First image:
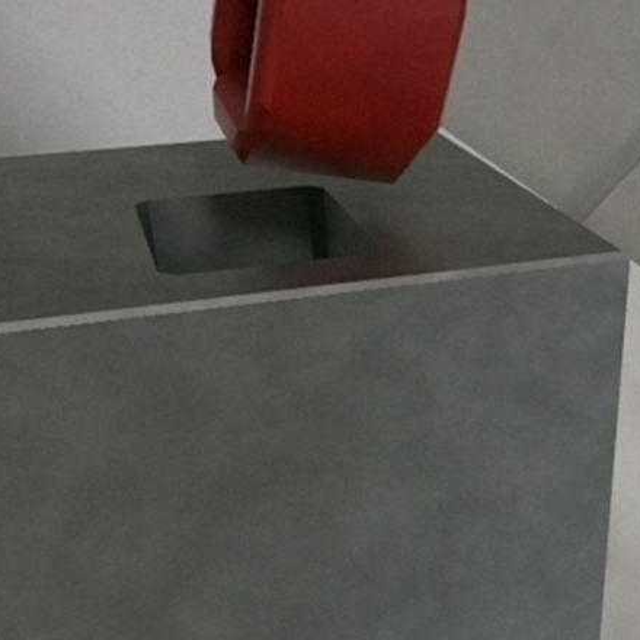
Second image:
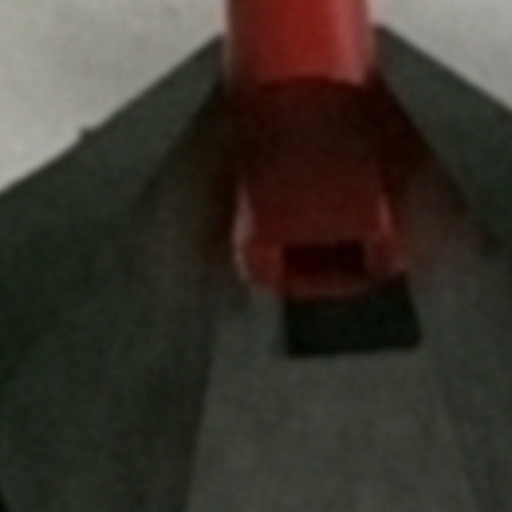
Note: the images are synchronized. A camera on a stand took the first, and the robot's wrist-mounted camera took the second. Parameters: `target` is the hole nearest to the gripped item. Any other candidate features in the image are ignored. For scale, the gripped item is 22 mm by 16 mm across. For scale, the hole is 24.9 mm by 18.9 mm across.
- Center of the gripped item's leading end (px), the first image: [308, 157]
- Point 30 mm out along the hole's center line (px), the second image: [295, 255]
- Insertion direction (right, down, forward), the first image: [0.02, 0.84, 0.55]
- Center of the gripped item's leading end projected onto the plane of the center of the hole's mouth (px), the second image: [328, 253]
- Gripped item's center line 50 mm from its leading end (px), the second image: [300, 57]
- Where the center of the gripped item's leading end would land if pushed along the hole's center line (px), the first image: [312, 218]
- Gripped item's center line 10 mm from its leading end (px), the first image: [326, 39]
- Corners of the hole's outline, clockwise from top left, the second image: [245, 237], [412, 222], [424, 348], [252, 361]
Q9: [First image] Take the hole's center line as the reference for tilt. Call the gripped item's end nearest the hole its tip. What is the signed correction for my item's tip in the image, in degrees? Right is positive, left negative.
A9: 14°
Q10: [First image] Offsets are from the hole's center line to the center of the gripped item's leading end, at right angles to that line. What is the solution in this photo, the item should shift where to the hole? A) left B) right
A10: A
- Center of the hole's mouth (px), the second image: [332, 292]
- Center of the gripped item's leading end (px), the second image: [322, 246]
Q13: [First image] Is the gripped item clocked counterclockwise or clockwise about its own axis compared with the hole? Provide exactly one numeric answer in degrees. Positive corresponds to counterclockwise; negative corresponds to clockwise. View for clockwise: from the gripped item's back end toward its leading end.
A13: 2
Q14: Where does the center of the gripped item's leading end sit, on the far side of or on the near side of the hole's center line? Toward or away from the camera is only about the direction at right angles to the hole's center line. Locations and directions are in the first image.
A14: Far side
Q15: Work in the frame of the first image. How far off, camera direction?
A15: 1.2 mm too far from the camera.
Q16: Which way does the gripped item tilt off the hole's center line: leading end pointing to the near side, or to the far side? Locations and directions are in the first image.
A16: Far side
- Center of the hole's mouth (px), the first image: [249, 225]
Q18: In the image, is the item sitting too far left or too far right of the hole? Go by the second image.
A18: Left
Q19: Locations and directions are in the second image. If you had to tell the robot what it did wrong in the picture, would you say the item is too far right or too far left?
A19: I'd say it's too far left.
